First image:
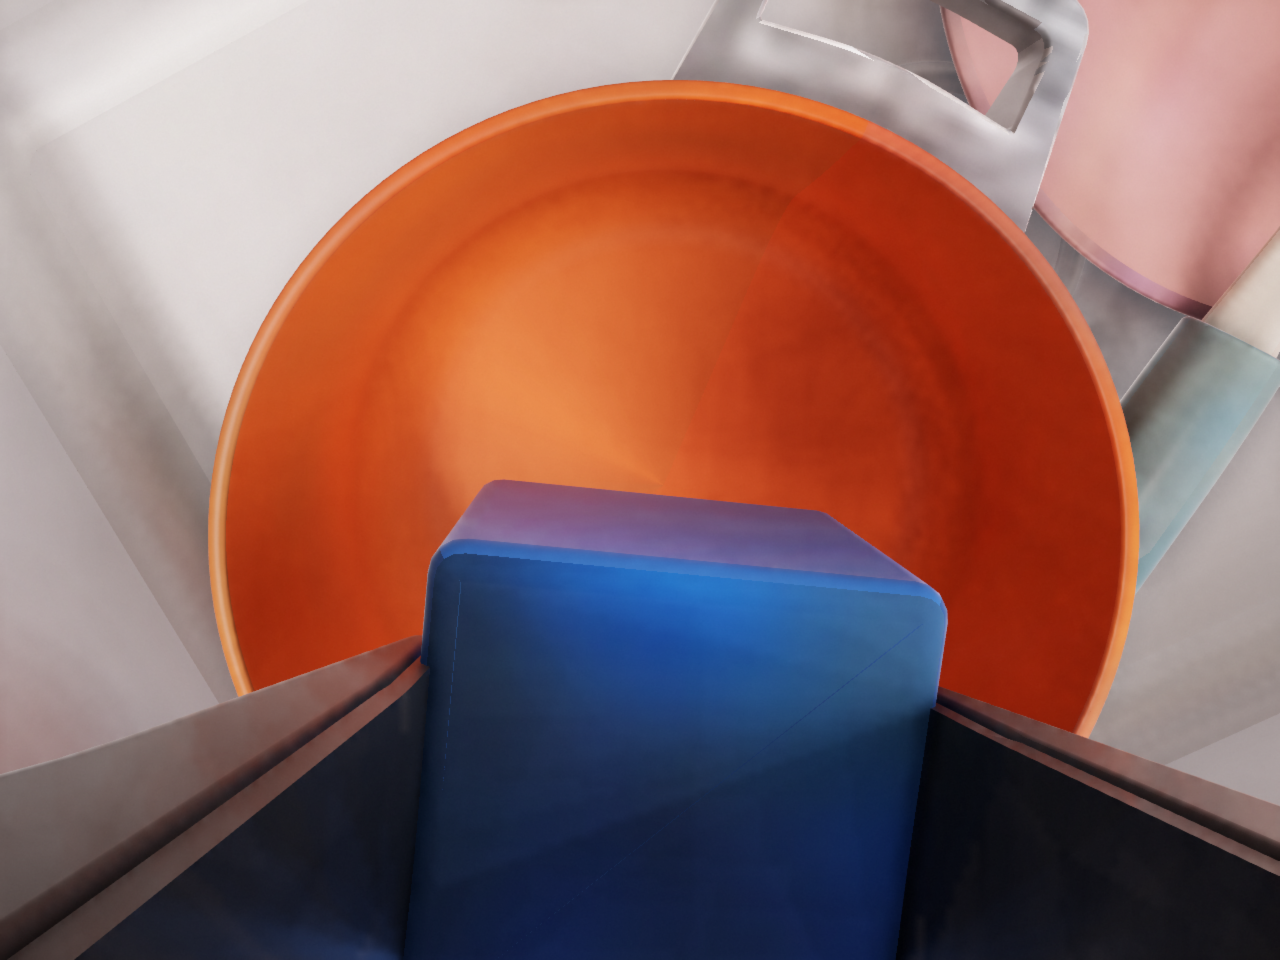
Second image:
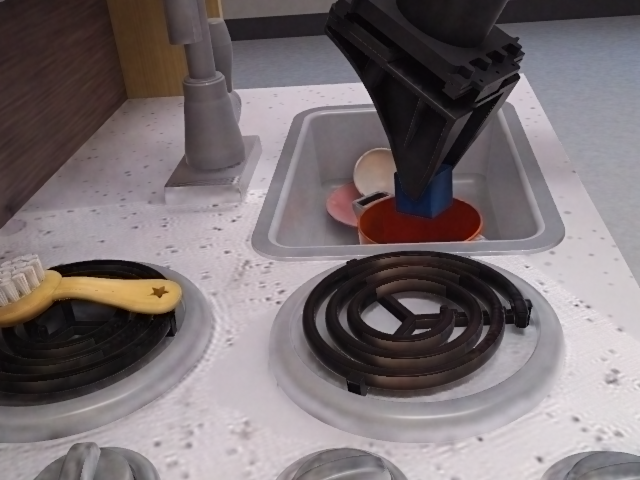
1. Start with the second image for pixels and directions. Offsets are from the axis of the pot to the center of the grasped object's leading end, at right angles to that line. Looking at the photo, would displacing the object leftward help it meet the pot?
Yes

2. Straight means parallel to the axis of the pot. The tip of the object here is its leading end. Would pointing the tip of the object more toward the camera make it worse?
Yes

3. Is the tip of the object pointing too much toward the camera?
Yes

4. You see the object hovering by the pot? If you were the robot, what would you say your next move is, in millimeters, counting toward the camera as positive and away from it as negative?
-5 mm

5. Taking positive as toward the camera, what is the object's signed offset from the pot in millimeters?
+5 mm
